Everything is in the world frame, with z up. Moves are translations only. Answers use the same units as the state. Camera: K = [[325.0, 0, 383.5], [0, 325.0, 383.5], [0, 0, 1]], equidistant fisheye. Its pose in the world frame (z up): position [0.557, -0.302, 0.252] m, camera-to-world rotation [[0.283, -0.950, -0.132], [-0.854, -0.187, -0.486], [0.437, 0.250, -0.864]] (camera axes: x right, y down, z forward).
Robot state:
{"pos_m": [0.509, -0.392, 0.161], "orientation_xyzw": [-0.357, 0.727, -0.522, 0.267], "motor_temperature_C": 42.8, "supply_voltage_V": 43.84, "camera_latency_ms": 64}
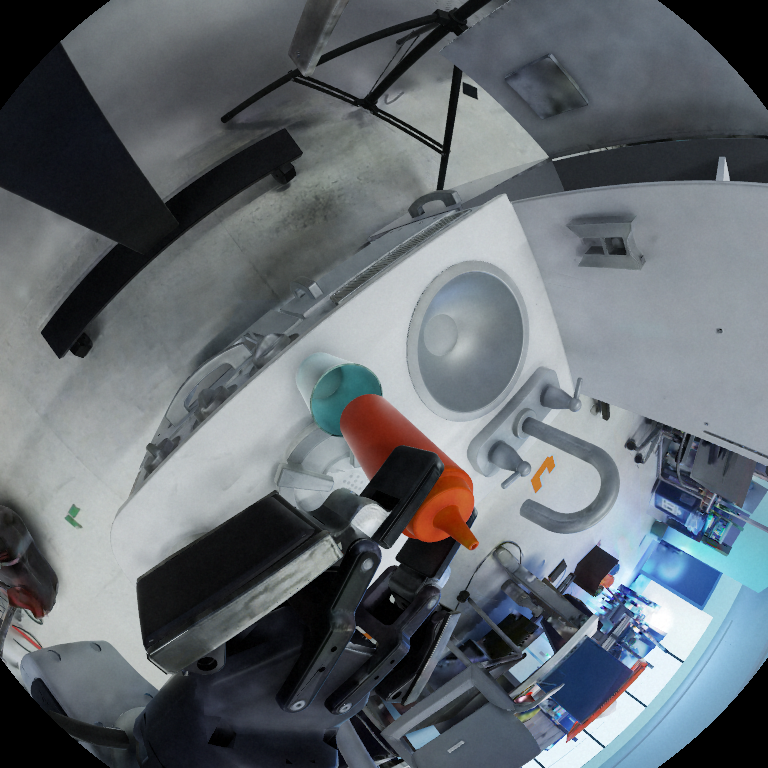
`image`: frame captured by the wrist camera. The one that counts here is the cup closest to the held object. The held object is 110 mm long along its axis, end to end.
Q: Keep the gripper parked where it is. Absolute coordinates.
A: [0.509, -0.392, 0.161]
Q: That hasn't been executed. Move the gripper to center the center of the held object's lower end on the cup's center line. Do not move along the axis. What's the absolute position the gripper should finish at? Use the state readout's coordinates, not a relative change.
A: [0.516, -0.381, 0.161]
